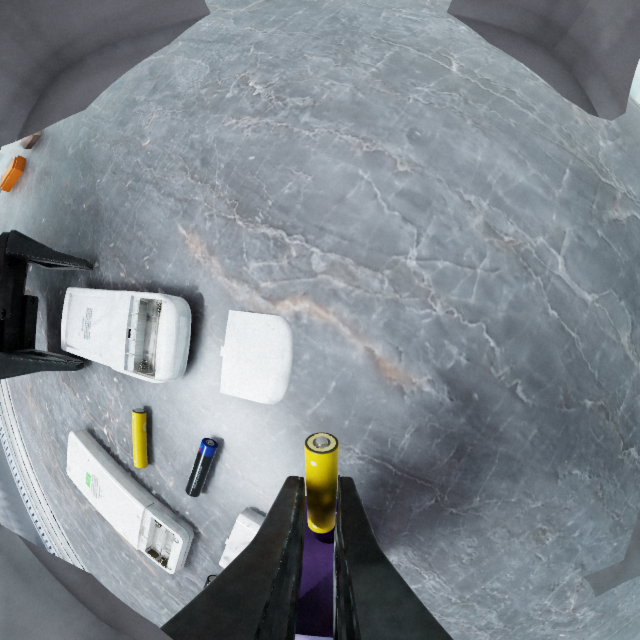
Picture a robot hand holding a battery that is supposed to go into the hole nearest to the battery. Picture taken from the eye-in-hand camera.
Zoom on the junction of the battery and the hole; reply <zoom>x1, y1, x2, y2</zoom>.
<zoom>270, 450, 380, 560</zoom>
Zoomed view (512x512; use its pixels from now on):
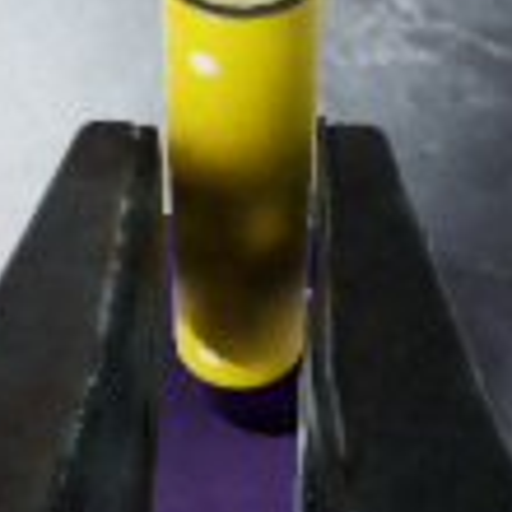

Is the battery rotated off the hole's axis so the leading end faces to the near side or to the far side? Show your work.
If it were straight, the battery would be seen about 28° from end-on
It's seen about 35° from end-on
Its tail end leans 35 - 28 = 7° to the far side, so its leading end points to the near side
=> near side
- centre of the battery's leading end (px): (239, 346)
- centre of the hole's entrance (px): (280, 358)
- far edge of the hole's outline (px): (279, 285)
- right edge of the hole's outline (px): (372, 356)
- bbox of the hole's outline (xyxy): [189, 285, 372, 436]
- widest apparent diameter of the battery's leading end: 126 px
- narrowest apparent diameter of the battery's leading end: 96 px
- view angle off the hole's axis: 28 deg
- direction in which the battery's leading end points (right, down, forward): [0.00, 0.95, 0.31]
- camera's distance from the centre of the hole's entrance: 12.8 cm
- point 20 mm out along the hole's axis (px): (282, 235)
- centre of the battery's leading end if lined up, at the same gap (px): (281, 342)
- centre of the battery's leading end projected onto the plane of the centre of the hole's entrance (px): (240, 363)
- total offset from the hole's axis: 3.3 mm
